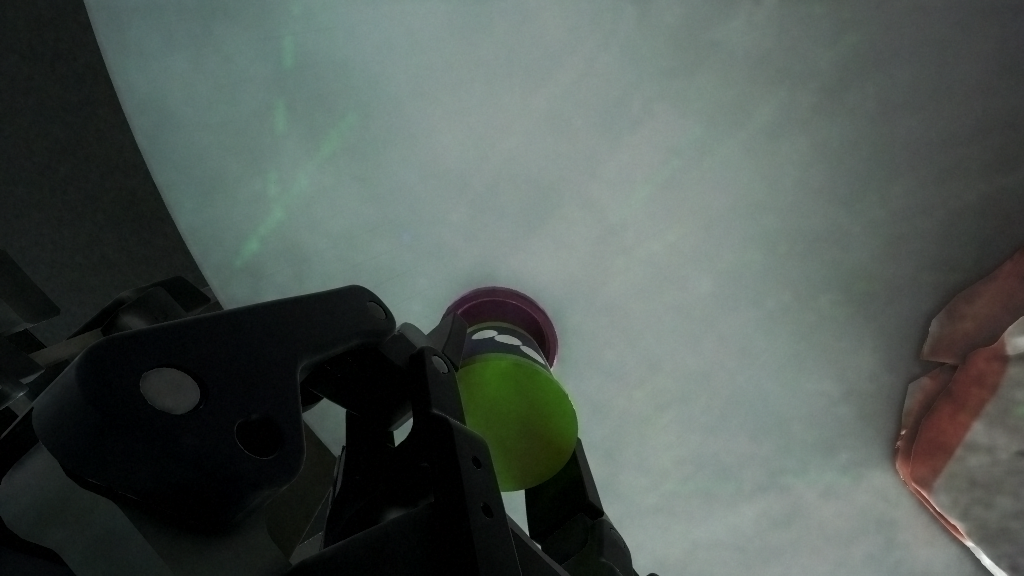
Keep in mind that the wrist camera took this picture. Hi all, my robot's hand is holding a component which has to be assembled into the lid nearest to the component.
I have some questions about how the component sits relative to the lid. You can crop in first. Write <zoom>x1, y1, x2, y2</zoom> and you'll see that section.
<zoom>410, 240, 620, 450</zoom>
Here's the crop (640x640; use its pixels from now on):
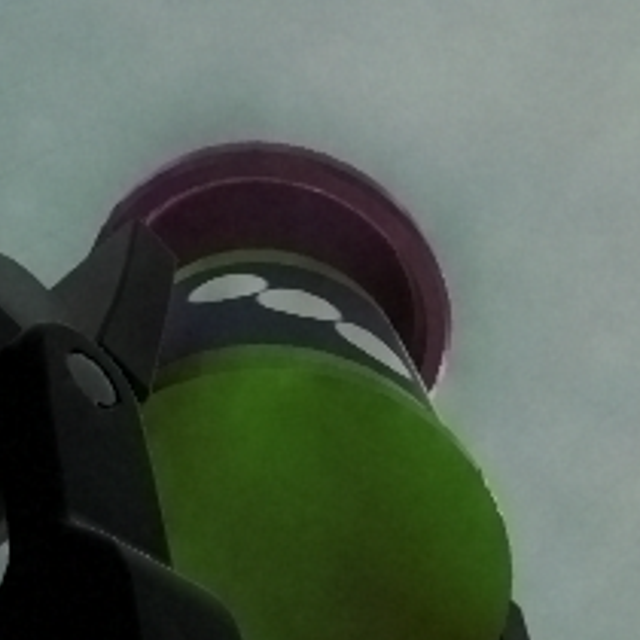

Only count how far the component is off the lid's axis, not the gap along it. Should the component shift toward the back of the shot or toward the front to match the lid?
Toward the front

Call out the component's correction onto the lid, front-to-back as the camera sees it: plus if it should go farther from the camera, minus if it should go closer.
-4 mm

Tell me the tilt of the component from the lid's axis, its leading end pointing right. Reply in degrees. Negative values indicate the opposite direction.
-3.2

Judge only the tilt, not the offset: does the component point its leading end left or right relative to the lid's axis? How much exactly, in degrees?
3.2° left
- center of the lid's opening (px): [265, 325]
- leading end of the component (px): [263, 371]
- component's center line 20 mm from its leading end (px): [261, 445]
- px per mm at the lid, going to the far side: 6.8
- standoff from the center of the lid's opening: 5 mm
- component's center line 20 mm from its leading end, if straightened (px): [252, 445]
